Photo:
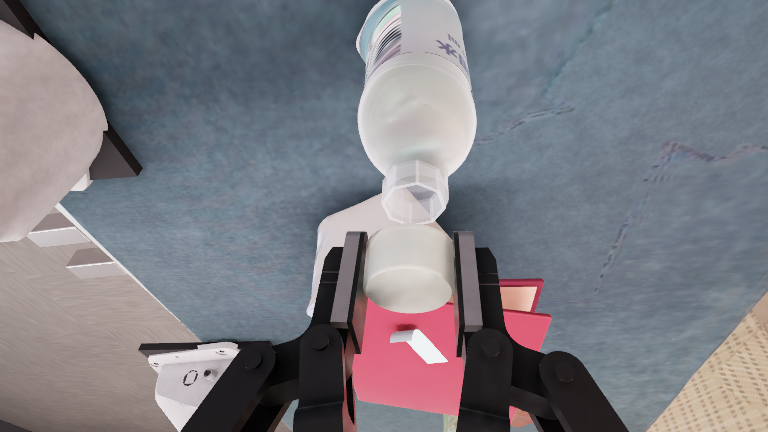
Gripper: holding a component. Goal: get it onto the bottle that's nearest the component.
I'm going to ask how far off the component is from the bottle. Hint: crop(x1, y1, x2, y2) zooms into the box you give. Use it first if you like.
crop(310, 160, 500, 350)
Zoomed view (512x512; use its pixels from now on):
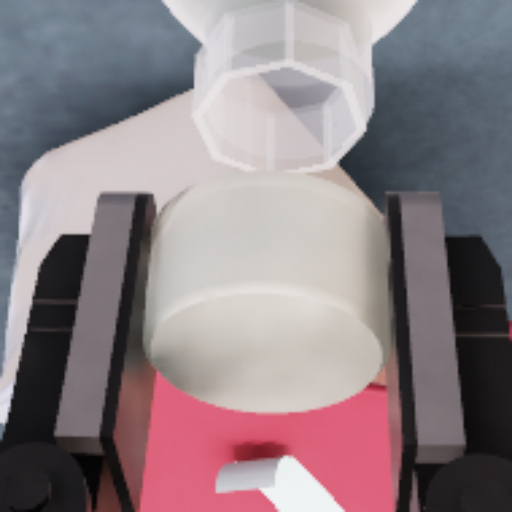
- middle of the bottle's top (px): [279, 123]
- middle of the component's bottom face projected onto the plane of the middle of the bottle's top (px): [270, 107]
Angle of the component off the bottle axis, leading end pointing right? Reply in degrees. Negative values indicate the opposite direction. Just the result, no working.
1
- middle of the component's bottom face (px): [268, 246]
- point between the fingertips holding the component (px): [268, 270]
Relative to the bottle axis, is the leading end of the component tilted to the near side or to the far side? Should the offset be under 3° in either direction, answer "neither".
neither
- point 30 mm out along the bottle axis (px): [278, 286]
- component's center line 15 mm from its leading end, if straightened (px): [267, 341]
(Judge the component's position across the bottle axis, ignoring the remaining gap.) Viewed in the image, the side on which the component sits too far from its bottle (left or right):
Left
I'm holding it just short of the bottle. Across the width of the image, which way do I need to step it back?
To the right.
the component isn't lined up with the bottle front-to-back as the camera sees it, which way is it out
forward, toward the camera
